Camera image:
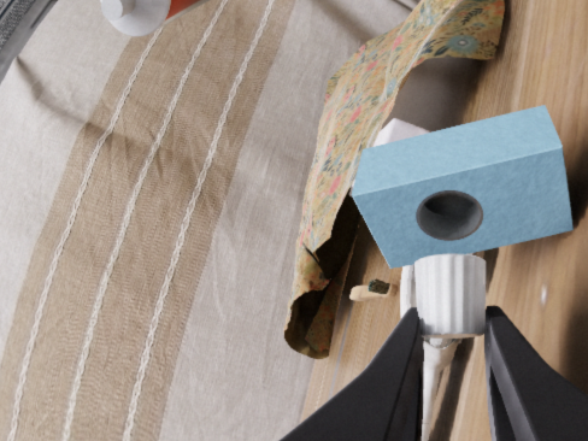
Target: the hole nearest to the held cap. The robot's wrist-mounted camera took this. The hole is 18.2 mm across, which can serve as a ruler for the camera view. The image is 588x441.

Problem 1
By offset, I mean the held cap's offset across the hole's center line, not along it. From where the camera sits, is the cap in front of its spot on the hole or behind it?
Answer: in front
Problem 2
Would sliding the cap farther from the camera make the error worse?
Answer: No
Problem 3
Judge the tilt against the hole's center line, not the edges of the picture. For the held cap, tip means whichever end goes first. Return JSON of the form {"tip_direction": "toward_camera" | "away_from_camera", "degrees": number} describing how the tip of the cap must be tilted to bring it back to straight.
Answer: {"tip_direction": "away_from_camera", "degrees": 28.9}
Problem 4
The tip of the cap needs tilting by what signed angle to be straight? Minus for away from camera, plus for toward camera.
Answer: -28.9°
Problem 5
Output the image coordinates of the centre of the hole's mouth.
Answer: (449, 216)
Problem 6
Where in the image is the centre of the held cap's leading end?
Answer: (450, 262)
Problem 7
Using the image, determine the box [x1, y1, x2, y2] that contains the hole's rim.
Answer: [419, 192, 480, 238]
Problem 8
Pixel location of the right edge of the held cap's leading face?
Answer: (485, 261)
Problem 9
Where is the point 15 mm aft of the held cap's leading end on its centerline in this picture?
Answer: (451, 324)
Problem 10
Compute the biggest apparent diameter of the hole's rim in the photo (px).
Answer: 61 px
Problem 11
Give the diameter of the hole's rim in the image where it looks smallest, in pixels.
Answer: 45 px
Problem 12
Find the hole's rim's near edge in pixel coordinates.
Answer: (449, 192)
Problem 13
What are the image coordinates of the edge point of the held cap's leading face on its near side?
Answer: (449, 253)
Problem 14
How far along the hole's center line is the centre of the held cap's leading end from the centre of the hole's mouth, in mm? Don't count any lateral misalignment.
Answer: 27.4 mm
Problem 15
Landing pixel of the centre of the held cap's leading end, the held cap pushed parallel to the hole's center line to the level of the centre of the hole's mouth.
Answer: (448, 191)
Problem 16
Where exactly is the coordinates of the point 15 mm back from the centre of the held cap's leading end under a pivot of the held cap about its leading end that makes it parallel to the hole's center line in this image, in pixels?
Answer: (451, 312)
